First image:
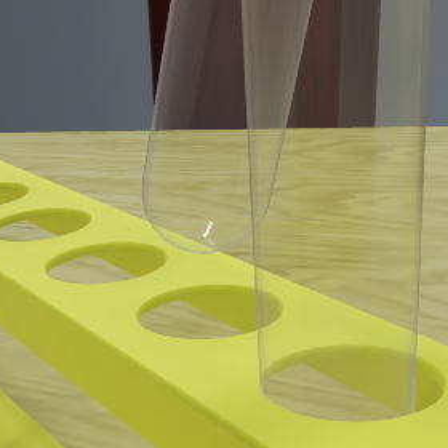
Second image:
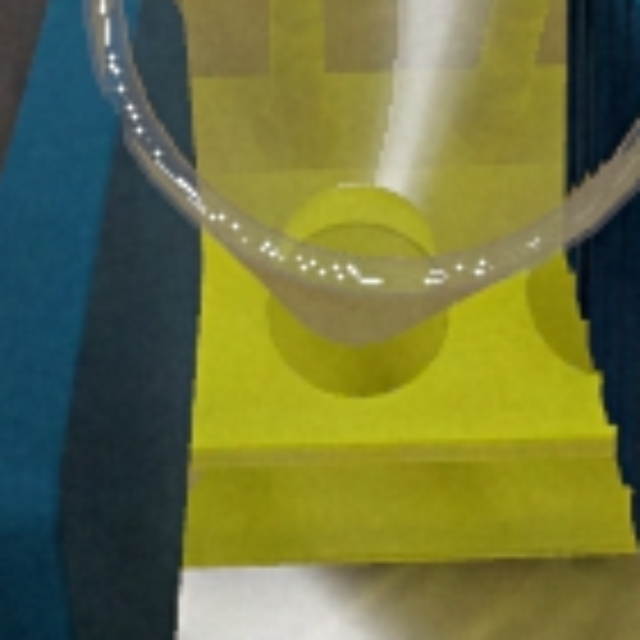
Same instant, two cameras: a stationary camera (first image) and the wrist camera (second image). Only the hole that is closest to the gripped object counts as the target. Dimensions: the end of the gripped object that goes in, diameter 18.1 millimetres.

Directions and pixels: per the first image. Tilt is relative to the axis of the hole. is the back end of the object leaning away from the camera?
yes
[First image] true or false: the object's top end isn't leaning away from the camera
false
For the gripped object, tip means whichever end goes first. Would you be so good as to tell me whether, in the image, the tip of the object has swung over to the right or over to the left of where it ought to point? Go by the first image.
It has swung 12° over to the left.
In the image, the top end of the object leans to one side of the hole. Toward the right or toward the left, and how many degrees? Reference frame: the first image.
Toward the right, 12°
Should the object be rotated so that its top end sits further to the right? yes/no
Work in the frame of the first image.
no
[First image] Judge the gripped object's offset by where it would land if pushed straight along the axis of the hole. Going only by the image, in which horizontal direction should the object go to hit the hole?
Rightward
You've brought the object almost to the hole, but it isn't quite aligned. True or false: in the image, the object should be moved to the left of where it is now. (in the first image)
False
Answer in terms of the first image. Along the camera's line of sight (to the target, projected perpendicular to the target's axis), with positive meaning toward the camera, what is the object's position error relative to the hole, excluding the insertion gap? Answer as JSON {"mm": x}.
{"mm": 1.5}
